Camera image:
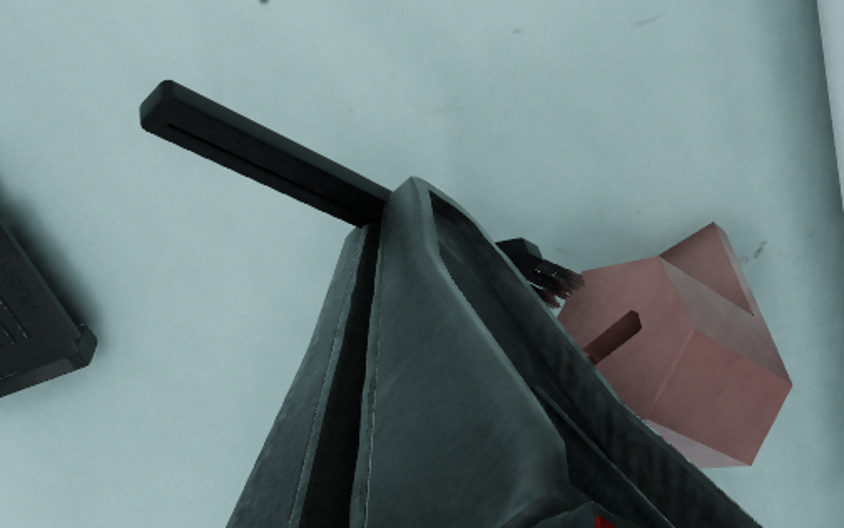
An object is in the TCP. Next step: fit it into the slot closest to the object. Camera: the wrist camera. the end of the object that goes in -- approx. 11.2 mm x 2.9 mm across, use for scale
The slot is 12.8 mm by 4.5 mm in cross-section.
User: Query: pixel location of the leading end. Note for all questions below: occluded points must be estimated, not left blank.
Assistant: (562, 299)
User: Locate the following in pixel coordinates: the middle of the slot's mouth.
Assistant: (611, 339)
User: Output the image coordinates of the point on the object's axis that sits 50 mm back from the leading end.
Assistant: (339, 191)
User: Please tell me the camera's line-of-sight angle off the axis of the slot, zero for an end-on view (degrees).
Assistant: 42°
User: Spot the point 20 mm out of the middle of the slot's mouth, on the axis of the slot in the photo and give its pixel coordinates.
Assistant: (534, 299)
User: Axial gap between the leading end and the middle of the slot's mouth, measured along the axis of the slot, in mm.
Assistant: 6 mm
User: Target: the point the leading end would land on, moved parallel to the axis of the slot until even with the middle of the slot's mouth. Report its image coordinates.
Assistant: (583, 309)
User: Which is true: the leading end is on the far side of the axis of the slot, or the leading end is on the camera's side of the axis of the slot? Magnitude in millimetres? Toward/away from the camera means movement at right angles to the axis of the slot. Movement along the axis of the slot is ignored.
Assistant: far side, 9 mm
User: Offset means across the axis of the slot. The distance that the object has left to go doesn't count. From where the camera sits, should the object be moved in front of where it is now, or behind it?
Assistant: in front
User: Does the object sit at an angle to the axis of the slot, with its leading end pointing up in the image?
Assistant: yes
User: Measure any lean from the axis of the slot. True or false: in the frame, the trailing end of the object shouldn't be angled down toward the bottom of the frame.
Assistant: True
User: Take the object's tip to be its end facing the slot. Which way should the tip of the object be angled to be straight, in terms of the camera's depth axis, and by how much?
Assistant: Toward the camera, 2°
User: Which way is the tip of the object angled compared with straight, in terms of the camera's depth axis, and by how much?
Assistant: Away from the camera, 2°
